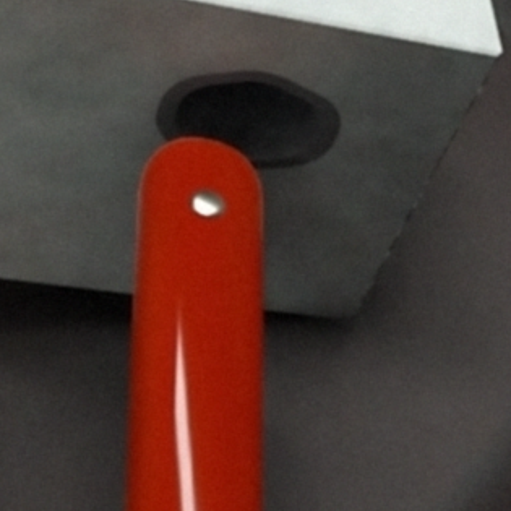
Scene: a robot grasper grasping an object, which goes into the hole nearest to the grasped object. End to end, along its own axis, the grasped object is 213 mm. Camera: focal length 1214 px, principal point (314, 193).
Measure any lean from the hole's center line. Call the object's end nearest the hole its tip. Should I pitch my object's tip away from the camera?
No.
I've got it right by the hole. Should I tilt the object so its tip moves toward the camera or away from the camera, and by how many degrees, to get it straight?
Tip toward the camera, 5°
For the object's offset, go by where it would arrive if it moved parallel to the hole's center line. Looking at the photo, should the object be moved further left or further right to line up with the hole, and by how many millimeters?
Further right, 7.3 mm
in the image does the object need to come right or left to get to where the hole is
right
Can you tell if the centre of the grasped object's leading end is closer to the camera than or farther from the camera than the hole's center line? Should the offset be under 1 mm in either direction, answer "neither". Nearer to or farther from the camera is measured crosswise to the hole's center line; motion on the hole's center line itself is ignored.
closer
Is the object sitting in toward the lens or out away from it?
in
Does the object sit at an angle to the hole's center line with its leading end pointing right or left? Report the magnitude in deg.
1 deg right
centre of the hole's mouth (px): (249, 123)
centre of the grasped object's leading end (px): (202, 148)
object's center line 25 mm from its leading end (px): (199, 276)
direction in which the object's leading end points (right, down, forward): [-0.05, -0.71, 0.70]
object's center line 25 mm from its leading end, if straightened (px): (202, 285)
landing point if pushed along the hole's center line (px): (201, 99)
